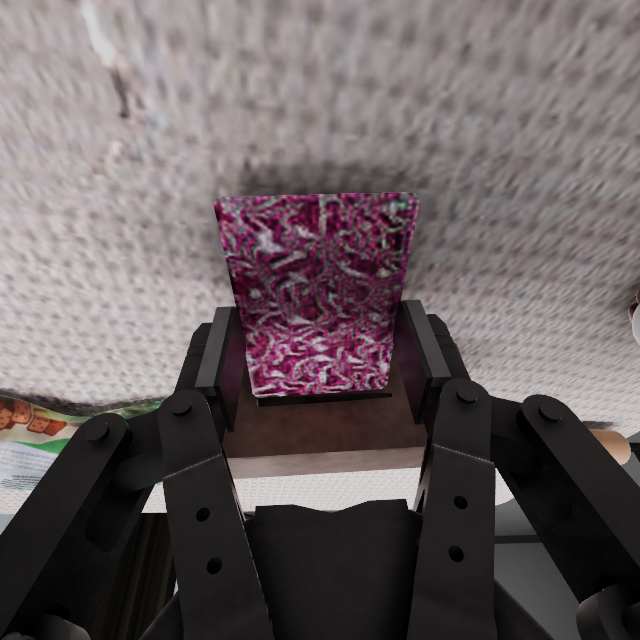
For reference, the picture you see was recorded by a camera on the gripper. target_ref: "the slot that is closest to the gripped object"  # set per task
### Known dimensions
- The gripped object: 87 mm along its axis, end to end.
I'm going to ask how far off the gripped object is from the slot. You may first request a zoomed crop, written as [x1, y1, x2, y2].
[180, 170, 490, 480]
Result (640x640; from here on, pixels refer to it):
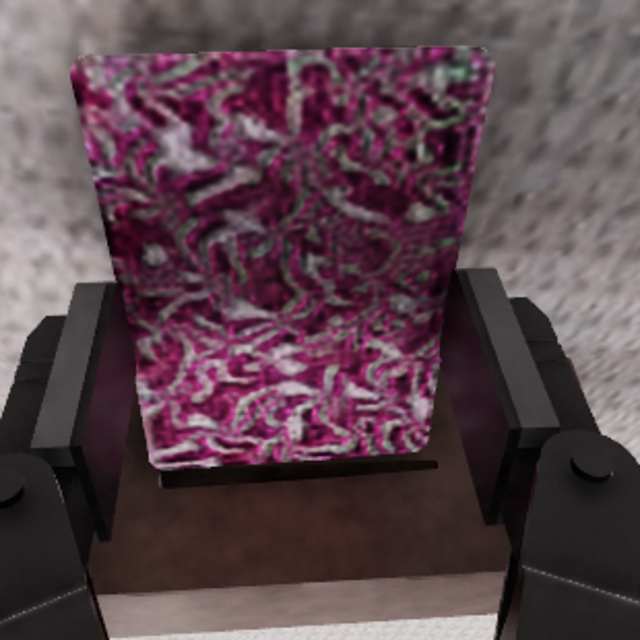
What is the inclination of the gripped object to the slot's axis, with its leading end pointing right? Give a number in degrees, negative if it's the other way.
3
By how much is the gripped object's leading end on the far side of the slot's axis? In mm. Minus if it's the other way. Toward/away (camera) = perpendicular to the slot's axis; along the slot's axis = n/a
0
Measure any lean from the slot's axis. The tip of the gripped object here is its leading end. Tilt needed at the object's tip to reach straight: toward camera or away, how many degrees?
Away, 9°
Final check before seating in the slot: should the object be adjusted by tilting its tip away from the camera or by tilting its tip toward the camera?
It should be adjusted by tilting its tip 9° away from the camera.
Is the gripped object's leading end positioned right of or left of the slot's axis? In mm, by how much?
2 mm left
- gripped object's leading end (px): (290, 460)
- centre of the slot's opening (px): (300, 473)
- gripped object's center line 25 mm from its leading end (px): (288, 377)
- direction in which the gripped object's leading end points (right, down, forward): [0.01, 0.75, 0.66]
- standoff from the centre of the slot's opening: 6 mm
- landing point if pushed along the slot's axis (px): (289, 474)
